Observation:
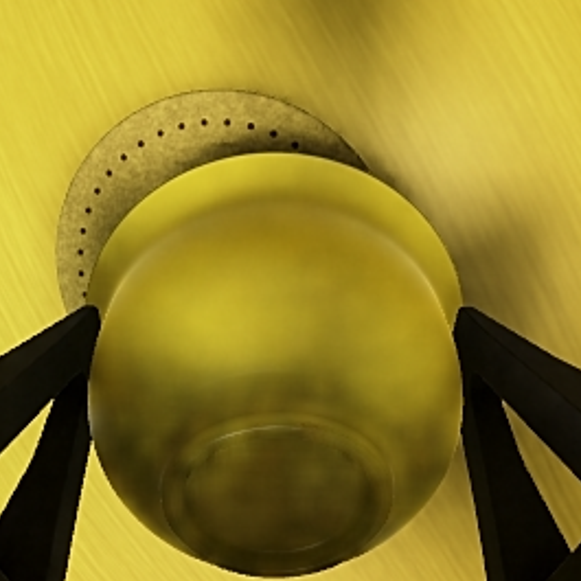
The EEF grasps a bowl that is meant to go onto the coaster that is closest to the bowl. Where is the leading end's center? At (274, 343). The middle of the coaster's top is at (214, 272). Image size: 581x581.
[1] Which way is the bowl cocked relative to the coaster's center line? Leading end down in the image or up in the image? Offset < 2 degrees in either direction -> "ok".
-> up
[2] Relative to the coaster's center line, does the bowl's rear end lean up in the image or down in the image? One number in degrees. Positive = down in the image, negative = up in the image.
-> +6
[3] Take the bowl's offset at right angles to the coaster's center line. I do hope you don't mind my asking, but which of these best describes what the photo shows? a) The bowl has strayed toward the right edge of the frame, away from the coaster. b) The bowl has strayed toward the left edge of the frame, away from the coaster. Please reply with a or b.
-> a
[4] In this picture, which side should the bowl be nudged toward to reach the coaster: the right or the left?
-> It should be nudged toward the left.
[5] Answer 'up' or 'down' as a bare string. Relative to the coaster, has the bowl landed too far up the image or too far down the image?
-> down
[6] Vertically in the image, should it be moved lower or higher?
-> Higher
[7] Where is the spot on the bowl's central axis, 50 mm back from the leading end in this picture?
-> (274, 481)
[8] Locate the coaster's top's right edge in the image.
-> (401, 276)
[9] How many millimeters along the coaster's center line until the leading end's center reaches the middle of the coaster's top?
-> 13.8 mm
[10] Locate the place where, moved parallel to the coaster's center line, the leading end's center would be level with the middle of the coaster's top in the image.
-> (281, 325)
